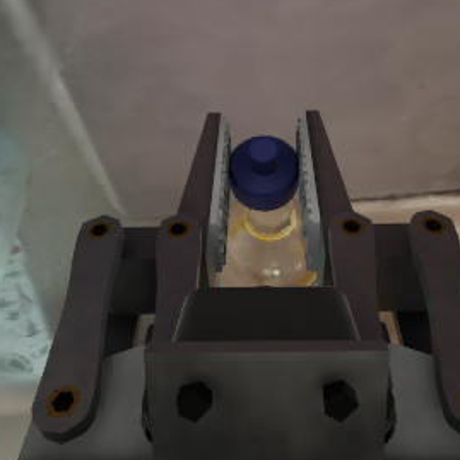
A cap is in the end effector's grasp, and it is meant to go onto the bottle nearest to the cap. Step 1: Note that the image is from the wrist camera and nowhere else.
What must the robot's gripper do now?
Tilt the cap's upper end 6 degrees away from the camera, pivoting on its leading end. Shift the cap 2.3 mm right and 3.1 mm away from the camera. Then push it straight on.
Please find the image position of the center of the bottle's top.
[269, 206]
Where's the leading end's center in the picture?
[264, 179]
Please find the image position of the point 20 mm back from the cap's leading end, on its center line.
[263, 152]
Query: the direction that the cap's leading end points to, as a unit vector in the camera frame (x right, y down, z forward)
[0.04, 0.45, 0.89]
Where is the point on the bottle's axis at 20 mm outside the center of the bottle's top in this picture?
[270, 180]
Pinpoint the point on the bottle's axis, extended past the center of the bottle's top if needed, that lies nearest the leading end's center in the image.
[270, 172]
